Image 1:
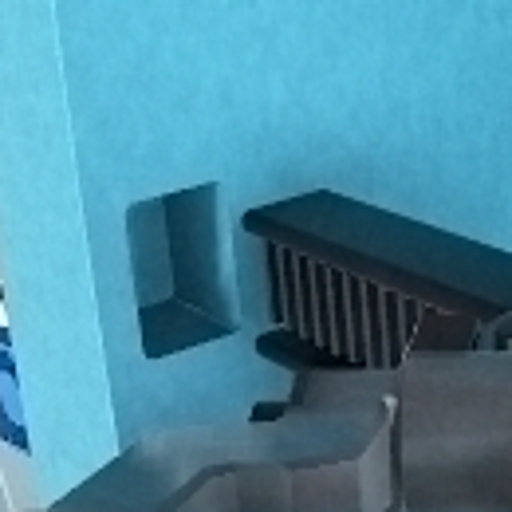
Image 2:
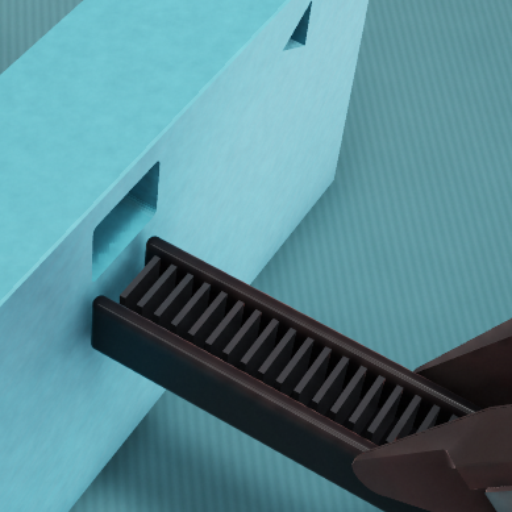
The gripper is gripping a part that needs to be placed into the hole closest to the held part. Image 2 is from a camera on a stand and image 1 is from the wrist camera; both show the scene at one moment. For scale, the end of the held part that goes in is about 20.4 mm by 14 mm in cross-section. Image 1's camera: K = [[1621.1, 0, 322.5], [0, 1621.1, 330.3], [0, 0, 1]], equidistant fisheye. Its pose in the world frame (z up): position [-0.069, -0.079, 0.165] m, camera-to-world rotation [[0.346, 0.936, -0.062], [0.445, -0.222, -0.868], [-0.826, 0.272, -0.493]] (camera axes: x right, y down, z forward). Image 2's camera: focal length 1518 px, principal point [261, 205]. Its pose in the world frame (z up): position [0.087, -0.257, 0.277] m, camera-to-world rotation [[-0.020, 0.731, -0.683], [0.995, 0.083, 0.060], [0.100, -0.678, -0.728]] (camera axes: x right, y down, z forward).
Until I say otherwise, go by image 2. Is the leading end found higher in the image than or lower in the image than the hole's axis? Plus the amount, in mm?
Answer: 11.4 mm lower
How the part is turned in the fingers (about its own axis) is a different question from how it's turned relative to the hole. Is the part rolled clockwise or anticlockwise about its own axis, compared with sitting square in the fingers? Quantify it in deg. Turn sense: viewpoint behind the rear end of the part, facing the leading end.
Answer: 1° anticlockwise
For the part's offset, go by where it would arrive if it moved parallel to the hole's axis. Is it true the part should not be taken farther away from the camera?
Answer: Yes
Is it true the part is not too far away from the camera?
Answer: No
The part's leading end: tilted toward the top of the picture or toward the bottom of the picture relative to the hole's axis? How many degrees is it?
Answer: 1° up
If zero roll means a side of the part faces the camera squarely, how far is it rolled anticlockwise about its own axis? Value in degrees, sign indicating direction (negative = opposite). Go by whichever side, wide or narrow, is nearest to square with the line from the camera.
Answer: -35
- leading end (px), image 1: [288, 270]
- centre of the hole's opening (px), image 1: [184, 270]
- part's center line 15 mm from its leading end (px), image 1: [354, 298]
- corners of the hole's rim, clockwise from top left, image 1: [123, 205], [225, 178], [242, 331], [144, 362]
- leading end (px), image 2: [120, 289]
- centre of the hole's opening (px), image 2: [126, 221]
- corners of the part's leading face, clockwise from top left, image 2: [152, 230], [148, 278], [87, 348], [89, 300]
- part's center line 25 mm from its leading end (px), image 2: [236, 352]
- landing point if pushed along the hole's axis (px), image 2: [112, 285]
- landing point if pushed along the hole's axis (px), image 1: [281, 267]
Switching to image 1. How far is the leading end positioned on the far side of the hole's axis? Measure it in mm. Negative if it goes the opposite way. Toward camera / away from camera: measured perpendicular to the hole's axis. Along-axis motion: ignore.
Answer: 13.8
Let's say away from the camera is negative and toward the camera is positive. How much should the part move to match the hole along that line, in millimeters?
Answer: +13.8 mm
